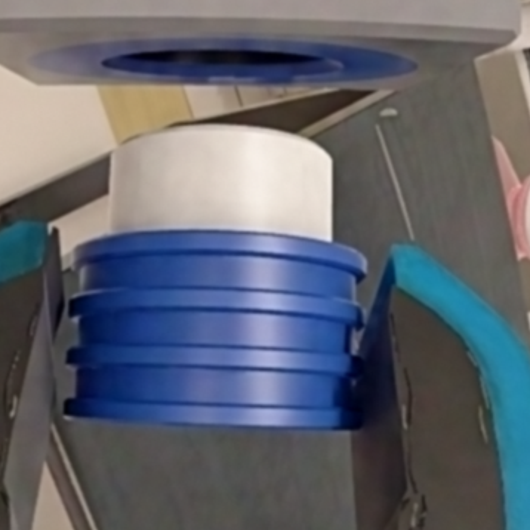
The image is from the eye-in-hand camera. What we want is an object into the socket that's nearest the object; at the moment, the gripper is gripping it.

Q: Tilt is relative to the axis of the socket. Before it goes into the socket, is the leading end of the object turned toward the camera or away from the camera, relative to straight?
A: away

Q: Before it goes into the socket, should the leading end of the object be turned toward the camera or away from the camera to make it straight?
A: toward

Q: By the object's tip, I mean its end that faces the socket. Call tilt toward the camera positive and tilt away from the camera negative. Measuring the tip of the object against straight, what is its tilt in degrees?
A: -14°

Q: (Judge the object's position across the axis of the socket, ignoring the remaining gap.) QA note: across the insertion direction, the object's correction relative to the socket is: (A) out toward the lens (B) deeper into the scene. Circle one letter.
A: B
